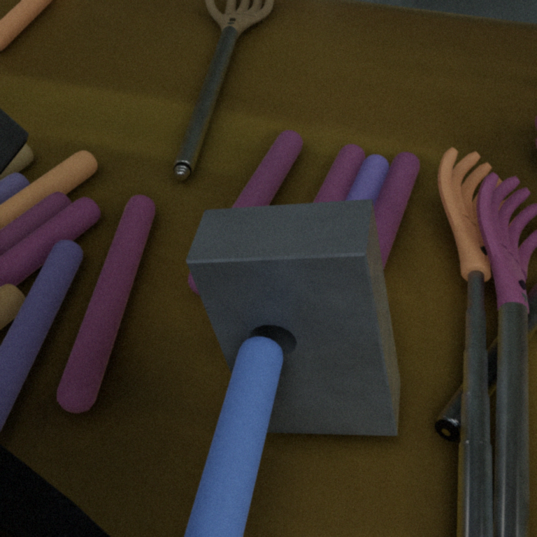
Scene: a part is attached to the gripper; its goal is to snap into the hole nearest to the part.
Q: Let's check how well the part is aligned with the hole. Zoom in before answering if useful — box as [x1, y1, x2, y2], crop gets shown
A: [150, 310, 370, 530]
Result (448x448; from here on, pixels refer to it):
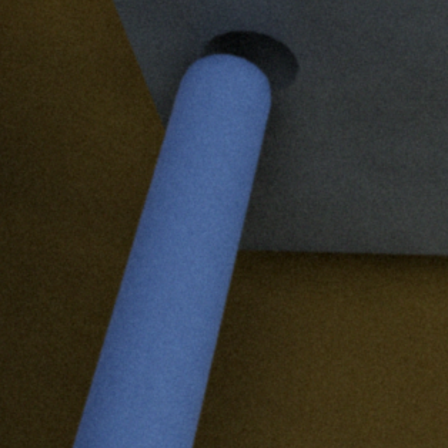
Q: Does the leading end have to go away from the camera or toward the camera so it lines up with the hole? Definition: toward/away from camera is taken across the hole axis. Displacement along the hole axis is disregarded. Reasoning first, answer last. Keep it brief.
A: Leading end at (229, 78), hole at (250, 62)
Gap along the axis ≈ 2.5 mm
Pushed straight in, it lands at (232, 64)
Its miss has a component of 5.7 px away from the camera
Scale that way ≈ 4.56 px/mm
Offset = 5.7 / 4.56 = 1.3 mm
So: toward
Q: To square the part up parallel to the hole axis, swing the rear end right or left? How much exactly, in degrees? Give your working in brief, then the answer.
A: Leading end at (229, 78)
50 mm back along its center line: (141, 412)
If it were straight, that would be at (149, 415)
The difference has a component of 8.1 px left
At about 8.82 px/mm, that's 8.1 / 8.82 = 0.9 mm
Its rear end leans asin(0.9 / 50) = 1° that way, so its leading end points right
So: right, 1°
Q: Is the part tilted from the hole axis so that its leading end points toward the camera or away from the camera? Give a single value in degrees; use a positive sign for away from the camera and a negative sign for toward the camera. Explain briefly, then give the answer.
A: Leading end at (229, 78)
50 mm back along its center line: (141, 412)
If it were straight, that would be at (149, 415)
The difference has a component of 1.6 px toward the camera
At about 4.0 px/mm, that's 1.6 / 4.0 = 0.4 mm
Its rear end leans asin(0.4 / 50) = 0° that way
So: 0
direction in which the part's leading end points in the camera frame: [0.19, -0.68, 0.71]
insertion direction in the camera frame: [0.18, -0.69, 0.70]
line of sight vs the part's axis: 51°
